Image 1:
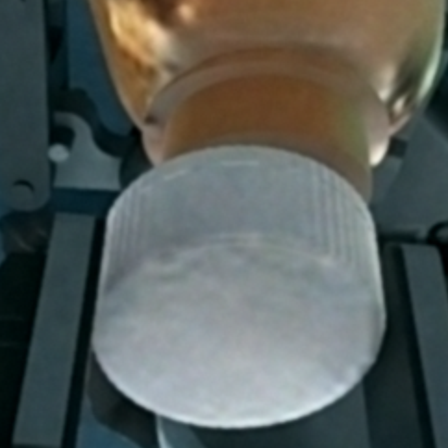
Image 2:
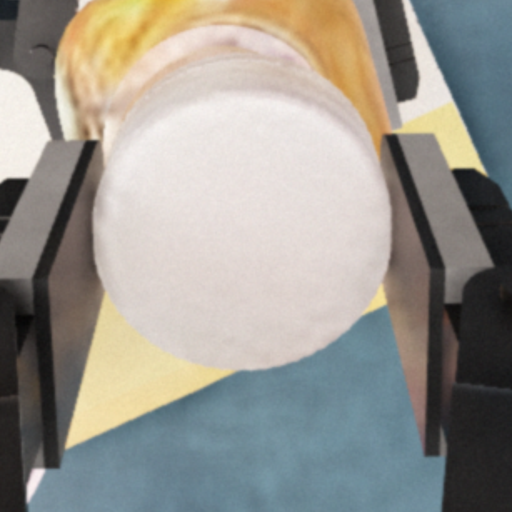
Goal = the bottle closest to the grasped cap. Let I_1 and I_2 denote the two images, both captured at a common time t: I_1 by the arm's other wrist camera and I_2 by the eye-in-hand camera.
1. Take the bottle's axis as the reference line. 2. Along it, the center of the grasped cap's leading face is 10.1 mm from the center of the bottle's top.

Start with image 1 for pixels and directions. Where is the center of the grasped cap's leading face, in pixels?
(239, 245)

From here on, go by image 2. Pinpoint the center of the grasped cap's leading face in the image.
(243, 181)

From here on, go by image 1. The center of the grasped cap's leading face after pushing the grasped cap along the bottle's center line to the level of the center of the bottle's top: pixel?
(241, 185)

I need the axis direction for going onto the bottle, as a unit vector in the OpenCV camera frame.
[-0.04, -0.74, 0.67]

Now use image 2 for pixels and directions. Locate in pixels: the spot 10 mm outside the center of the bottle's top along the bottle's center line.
(216, 169)

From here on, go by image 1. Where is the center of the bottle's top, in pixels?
(264, 194)

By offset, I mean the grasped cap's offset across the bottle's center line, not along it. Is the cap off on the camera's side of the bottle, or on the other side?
the camera's side

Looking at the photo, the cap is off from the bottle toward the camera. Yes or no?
Yes

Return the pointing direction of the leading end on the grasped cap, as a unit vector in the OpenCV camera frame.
[-0.07, -0.57, 0.82]

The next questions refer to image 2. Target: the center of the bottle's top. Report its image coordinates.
(219, 156)

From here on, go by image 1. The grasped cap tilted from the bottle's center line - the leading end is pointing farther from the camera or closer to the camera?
farther

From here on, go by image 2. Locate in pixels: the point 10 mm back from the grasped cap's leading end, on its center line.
(243, 213)

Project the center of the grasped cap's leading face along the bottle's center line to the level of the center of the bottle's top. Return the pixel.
(244, 167)

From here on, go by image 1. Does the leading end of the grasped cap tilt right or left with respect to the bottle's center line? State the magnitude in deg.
1° left

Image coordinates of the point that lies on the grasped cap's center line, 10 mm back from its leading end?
(239, 300)

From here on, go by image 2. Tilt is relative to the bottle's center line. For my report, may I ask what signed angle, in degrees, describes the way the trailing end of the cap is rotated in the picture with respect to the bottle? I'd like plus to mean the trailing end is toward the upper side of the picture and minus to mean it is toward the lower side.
-13°

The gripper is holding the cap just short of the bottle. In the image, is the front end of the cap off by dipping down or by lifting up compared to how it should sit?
up
